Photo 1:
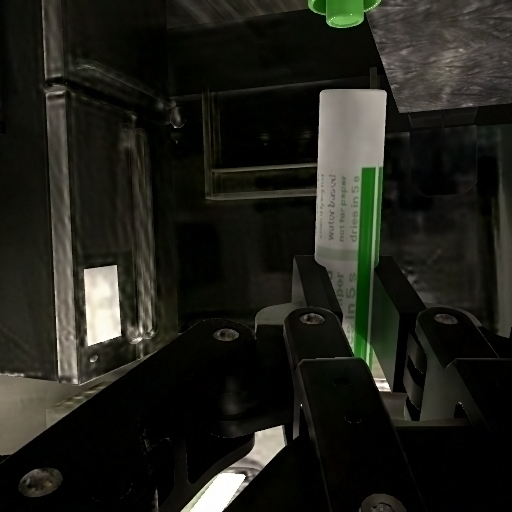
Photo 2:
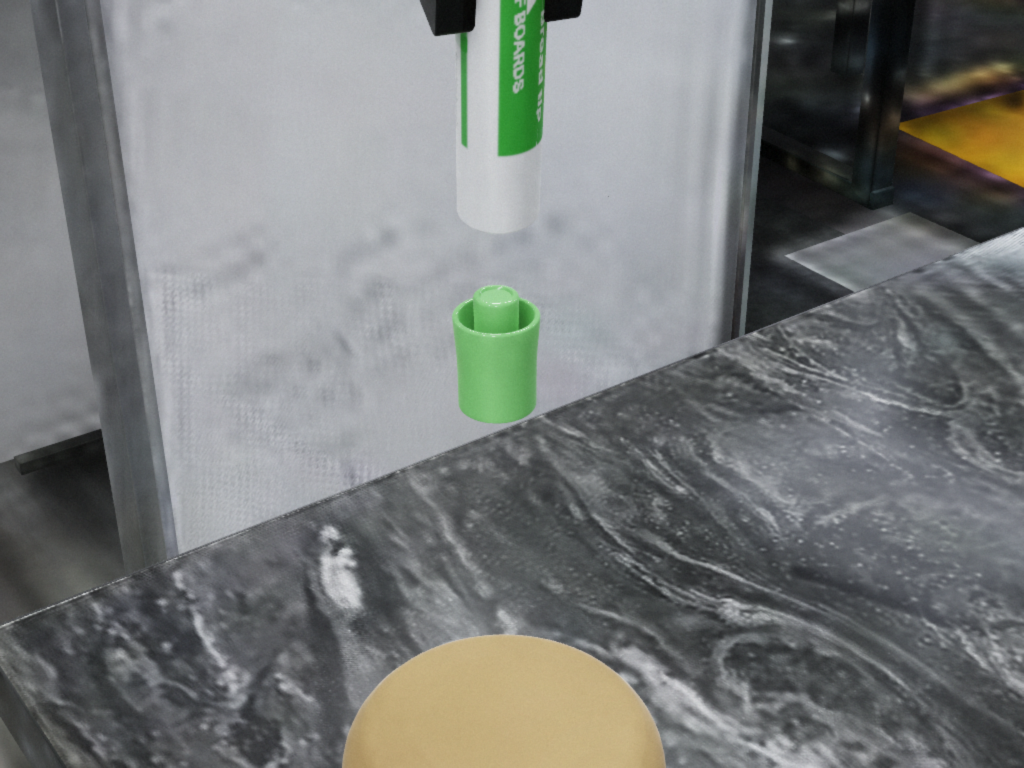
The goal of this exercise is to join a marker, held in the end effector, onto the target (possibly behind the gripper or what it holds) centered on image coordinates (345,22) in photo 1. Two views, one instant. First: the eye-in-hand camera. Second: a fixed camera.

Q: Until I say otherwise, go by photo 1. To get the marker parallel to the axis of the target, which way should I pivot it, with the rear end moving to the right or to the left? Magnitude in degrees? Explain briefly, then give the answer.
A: Leading end at (353, 90)
50 mm back along its center line: (345, 278)
If it were straight, that would be at (358, 284)
The difference has a component of 12.8 px to the left
At about 3.79 px/mm, that's 12.8 / 3.79 = 3.4 mm
Its rear end leans asin(3.4 / 50) = 4° that way, so its leading end points to the right
Final answer: 4° right
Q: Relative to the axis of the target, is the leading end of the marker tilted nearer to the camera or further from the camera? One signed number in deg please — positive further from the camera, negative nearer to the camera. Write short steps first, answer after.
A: If it were straight, the marker would be seen about 77° from end-on
It's seen about 87° from end-on
Its rear end leans 87 - 77 = 10° further from the camera, so its leading end points nearer to the camera
Final answer: -10
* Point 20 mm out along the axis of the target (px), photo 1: (347, 100)
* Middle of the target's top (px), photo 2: (495, 294)
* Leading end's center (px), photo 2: (498, 211)
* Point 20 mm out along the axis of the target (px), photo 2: (494, 206)
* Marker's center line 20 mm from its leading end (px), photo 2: (499, 128)
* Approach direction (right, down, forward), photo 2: [0.01, 0.86, 0.51]
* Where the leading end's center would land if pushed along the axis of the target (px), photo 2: (498, 289)
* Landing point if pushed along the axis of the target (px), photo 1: (351, 19)
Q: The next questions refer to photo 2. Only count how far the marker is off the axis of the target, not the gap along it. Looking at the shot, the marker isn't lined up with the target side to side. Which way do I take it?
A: Left
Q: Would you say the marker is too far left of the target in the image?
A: No
